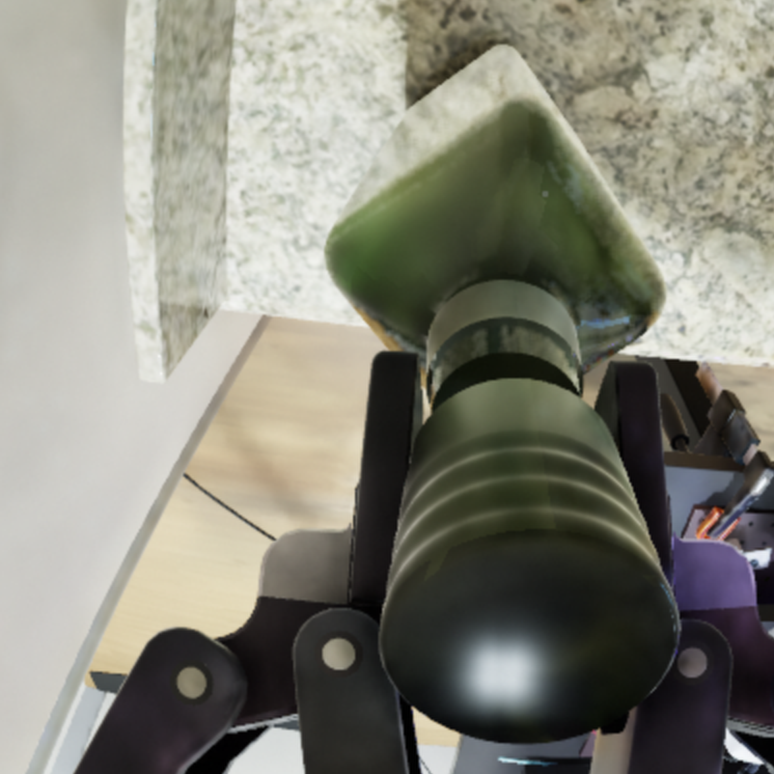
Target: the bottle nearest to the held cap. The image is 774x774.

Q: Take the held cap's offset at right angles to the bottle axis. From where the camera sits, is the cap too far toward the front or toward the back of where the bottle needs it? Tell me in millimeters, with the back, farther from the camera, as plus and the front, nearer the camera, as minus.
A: -5.9 mm

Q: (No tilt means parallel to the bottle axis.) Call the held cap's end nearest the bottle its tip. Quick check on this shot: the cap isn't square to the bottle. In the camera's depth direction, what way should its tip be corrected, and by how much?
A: Toward the camera, 9°

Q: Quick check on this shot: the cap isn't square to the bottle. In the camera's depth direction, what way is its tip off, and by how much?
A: Away from the camera, 9°
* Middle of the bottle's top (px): (507, 419)
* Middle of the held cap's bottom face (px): (513, 475)
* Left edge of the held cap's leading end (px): (409, 481)
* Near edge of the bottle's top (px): (502, 351)
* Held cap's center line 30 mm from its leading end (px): (526, 608)
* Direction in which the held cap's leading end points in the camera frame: [-0.08, -0.26, 0.96]
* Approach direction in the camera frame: [-0.08, -0.40, 0.91]
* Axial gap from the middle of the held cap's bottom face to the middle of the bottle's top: 23.6 mm
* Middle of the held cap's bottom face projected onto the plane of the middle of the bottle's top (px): (507, 390)
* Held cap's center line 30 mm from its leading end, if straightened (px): (526, 636)
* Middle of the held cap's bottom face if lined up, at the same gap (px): (513, 505)
